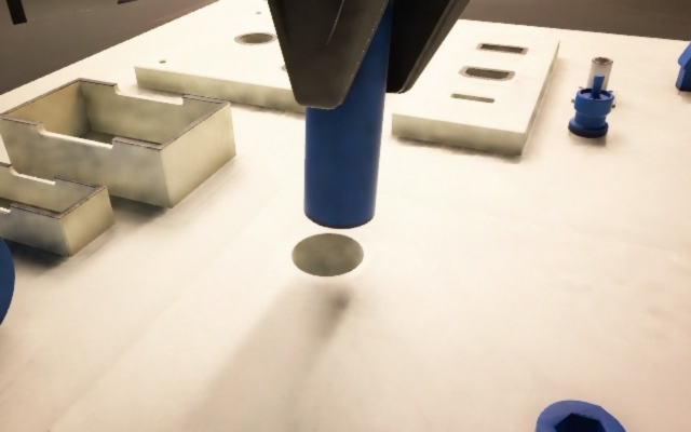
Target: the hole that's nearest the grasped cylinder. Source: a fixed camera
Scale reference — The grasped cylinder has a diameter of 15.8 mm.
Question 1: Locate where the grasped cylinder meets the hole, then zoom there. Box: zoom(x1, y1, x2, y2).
zoom(130, 20, 440, 330)
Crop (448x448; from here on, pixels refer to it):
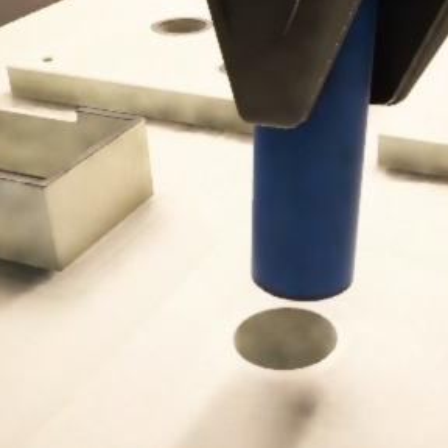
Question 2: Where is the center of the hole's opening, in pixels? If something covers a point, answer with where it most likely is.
(285, 336)
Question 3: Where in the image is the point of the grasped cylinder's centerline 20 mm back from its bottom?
(308, 154)
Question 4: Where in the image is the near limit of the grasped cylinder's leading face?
(303, 303)
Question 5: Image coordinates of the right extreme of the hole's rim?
(337, 335)
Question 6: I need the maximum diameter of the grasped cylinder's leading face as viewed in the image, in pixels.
103 px
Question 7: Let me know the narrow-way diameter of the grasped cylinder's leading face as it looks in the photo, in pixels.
51 px
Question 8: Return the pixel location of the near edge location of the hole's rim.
(285, 369)
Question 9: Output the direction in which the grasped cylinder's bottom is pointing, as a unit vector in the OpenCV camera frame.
[-0.05, 0.86, 0.50]
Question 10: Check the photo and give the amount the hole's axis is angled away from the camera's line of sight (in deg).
54°
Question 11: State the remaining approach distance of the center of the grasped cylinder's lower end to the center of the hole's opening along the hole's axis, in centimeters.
1.43 cm
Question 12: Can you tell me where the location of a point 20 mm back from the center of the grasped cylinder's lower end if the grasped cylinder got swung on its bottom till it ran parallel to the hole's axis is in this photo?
(299, 157)
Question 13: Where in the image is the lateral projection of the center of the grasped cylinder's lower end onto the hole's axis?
(283, 263)
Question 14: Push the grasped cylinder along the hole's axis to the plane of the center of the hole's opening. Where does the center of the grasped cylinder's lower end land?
(303, 350)
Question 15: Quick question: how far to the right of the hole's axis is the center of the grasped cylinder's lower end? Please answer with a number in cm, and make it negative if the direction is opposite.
0.29
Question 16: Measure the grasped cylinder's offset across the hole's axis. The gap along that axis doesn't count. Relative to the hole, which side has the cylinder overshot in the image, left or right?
Right
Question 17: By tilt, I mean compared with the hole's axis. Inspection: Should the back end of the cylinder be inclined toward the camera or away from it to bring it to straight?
The back end should be inclined 3° toward the camera.
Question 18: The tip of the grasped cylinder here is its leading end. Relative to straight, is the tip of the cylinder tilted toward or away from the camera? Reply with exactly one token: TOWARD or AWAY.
TOWARD
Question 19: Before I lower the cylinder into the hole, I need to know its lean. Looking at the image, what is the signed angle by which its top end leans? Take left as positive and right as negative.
-4°
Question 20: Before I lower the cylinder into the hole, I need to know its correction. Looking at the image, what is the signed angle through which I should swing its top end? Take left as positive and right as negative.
4°
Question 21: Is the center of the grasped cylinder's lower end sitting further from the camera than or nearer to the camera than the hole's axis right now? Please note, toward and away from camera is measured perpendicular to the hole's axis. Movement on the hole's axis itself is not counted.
Nearer
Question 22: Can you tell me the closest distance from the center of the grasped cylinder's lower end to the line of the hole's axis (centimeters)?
0.49 cm
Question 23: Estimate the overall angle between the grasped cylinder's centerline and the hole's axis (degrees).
4°
